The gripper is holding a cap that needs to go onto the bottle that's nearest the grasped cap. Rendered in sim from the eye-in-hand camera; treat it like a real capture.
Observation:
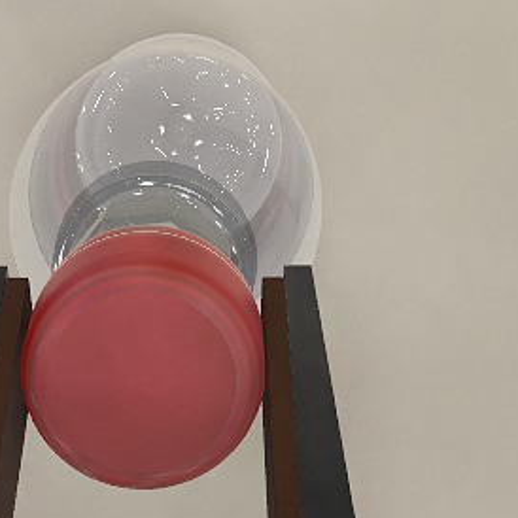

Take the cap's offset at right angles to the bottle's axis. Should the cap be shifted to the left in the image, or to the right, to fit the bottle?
It should be shifted to the left.
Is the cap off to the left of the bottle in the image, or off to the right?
It's off to the right.
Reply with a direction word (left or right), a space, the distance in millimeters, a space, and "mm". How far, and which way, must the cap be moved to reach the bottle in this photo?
left 0.9 mm
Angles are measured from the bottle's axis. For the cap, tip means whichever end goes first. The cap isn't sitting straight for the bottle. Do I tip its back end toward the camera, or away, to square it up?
Toward
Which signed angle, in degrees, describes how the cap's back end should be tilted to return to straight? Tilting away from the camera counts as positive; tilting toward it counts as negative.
-4°
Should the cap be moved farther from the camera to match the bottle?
No
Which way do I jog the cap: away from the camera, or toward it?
toward
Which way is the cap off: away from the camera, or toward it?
away
